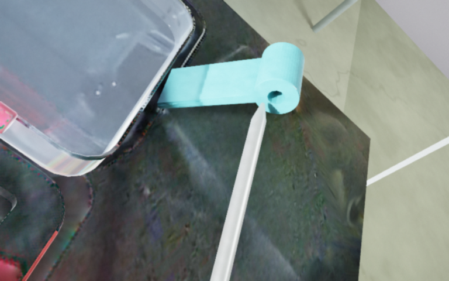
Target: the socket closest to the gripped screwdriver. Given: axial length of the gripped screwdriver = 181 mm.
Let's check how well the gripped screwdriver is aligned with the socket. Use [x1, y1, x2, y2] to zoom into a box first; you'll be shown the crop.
[220, 70, 320, 170]
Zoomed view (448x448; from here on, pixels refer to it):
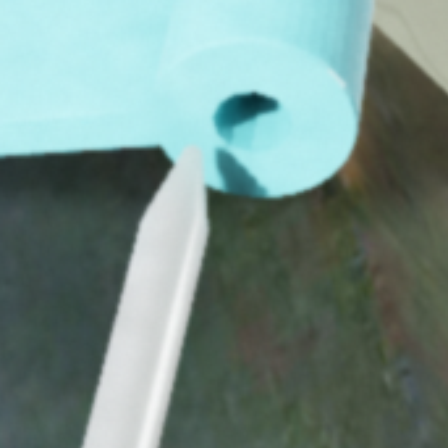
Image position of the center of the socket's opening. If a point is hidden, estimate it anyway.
(253, 122)
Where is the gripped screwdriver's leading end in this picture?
(193, 151)
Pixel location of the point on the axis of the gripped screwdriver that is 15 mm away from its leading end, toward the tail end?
(156, 296)
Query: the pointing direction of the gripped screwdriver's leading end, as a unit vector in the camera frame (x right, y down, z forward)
[0.24, -0.81, 0.53]
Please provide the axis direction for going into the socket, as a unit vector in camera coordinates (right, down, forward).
[0.20, -0.73, 0.66]
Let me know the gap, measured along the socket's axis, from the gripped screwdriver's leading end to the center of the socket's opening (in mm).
3.2
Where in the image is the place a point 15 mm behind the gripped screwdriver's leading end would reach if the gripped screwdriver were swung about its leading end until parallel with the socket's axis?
(166, 280)
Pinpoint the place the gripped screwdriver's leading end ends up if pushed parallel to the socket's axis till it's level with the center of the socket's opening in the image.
(198, 125)
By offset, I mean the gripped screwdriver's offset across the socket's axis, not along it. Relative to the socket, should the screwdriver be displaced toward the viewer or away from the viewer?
Toward the viewer
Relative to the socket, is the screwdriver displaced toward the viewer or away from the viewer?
Away from the viewer
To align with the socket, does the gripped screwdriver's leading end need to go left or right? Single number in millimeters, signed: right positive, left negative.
+4.4
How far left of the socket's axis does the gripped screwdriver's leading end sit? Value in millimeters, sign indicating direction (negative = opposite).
+4.4
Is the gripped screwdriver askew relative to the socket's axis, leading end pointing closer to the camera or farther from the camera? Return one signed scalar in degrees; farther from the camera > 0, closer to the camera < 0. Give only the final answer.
-9
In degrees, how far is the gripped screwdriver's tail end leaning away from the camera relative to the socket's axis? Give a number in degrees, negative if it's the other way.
+9
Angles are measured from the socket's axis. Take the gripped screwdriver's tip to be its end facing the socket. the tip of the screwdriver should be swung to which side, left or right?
left
